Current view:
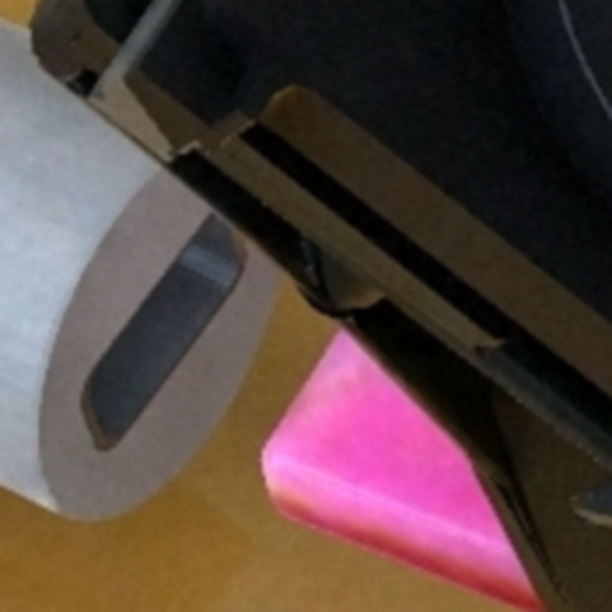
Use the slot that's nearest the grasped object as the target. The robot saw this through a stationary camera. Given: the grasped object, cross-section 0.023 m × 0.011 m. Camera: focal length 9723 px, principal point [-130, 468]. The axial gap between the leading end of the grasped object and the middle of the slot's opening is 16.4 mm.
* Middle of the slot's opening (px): [164, 328]
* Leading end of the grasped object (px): [313, 396]
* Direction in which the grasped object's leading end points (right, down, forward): [-0.84, -0.34, 0.42]
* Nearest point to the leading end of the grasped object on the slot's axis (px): [299, 392]
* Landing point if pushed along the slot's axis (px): [178, 333]

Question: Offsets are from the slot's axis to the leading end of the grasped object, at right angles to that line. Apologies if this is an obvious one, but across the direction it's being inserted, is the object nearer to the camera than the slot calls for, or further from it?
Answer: further

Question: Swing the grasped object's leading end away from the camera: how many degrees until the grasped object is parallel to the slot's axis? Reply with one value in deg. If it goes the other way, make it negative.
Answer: +4

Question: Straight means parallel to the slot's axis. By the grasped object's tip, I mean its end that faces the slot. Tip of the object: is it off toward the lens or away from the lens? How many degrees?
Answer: Toward the lens, 4°

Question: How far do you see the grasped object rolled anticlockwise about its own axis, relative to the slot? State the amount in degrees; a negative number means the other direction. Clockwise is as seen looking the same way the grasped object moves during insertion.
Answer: -2
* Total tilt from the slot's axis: 5°
